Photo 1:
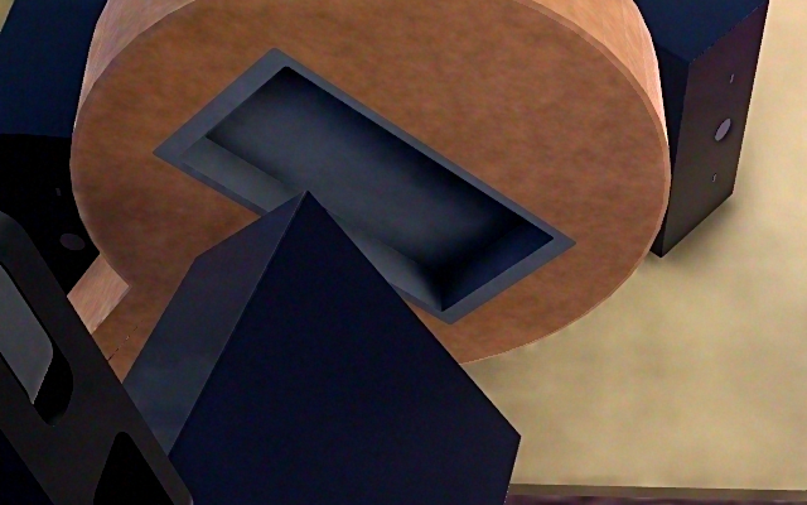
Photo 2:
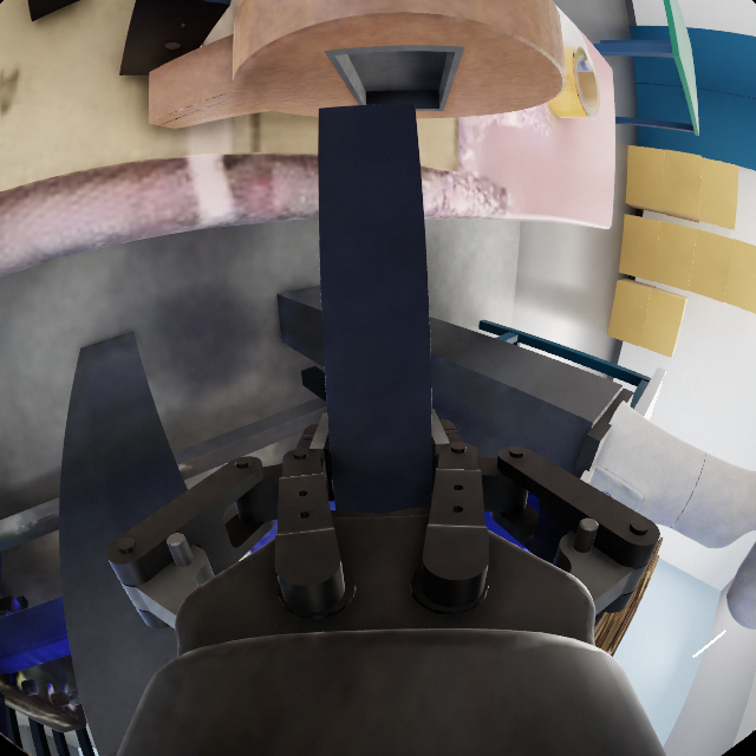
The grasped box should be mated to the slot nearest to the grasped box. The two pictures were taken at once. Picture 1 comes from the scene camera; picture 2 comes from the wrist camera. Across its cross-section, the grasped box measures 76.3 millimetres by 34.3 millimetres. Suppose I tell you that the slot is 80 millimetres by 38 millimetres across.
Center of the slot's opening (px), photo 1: (370, 199)
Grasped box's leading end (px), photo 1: (360, 348)
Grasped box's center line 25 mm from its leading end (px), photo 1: (331, 418)
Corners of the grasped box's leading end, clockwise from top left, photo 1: (194, 257), (307, 187), (522, 436), (407, 490)
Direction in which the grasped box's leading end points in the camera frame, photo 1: [0.22, -0.55, 0.81]
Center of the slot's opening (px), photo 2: (399, 86)
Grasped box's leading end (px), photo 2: (368, 150)
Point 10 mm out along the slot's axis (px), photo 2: (400, 107)
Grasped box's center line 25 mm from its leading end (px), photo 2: (370, 200)
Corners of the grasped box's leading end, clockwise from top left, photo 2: (318, 107), (415, 103), (400, 181), (337, 183)
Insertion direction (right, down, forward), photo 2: [-0.02, -0.89, -0.46]
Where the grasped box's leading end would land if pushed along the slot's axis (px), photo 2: (366, 94)
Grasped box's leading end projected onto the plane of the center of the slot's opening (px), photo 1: (363, 252)
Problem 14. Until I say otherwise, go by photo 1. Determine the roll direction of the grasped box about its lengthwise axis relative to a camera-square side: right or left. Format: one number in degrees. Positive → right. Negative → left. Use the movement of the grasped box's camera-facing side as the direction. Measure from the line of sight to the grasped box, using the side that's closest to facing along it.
32.6
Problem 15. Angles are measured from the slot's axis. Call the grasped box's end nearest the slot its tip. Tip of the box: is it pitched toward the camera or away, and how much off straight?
Away, 15.2°
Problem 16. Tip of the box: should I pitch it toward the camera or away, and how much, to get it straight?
Toward, 15.2°
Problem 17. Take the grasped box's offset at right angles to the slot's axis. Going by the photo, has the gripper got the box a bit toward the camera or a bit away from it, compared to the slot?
A bit away from the camera, 18.7 mm.
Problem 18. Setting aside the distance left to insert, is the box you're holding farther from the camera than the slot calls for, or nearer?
Farther
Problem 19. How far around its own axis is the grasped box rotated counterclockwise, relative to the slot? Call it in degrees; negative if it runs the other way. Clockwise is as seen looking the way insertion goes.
-6.7
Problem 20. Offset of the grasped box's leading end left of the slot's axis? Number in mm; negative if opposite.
1.2
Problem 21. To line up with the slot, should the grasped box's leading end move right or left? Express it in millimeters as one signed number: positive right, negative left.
1.2
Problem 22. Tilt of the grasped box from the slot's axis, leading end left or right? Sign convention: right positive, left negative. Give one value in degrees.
12.8
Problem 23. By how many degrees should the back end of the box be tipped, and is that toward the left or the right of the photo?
12.8°, toward the right.
